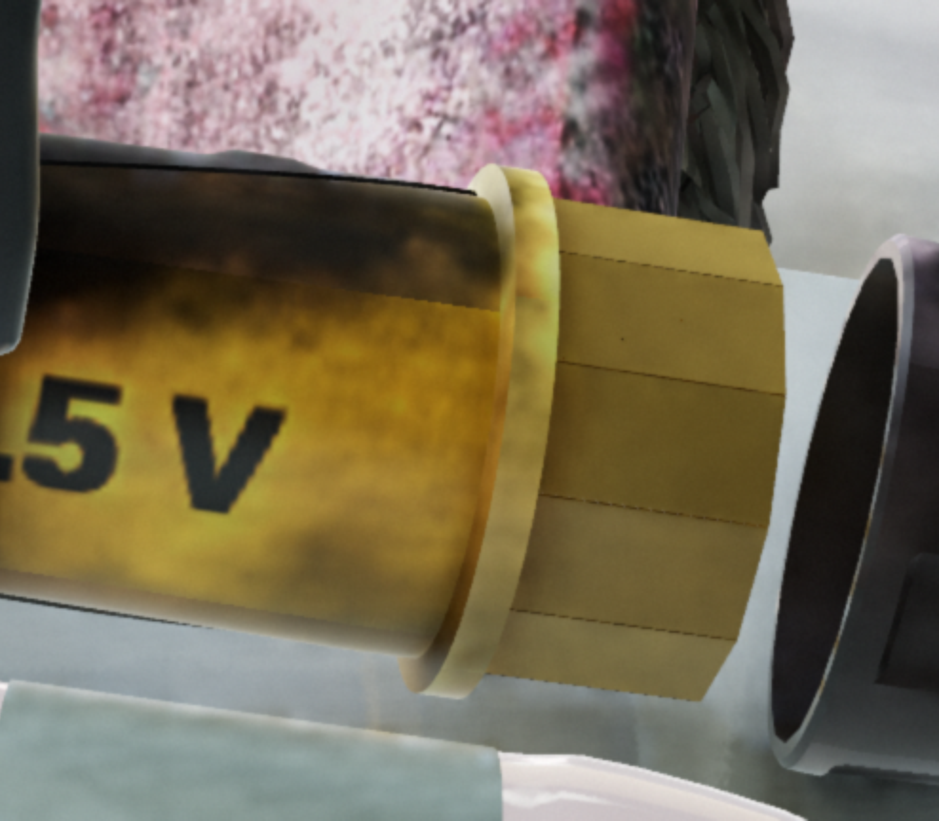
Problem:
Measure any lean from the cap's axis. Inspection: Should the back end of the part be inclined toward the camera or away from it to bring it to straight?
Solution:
The back end should be inclined 7° away from the camera.
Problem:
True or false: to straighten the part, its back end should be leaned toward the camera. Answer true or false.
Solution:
false
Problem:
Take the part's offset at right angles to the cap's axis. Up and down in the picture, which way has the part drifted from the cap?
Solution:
Up
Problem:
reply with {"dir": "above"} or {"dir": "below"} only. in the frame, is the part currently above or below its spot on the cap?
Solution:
{"dir": "above"}
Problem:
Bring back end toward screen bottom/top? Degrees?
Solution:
Toward screen top, 4°
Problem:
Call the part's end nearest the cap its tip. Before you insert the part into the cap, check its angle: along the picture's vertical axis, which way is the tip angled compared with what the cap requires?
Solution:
Up
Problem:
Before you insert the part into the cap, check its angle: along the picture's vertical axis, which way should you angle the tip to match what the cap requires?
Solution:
Down
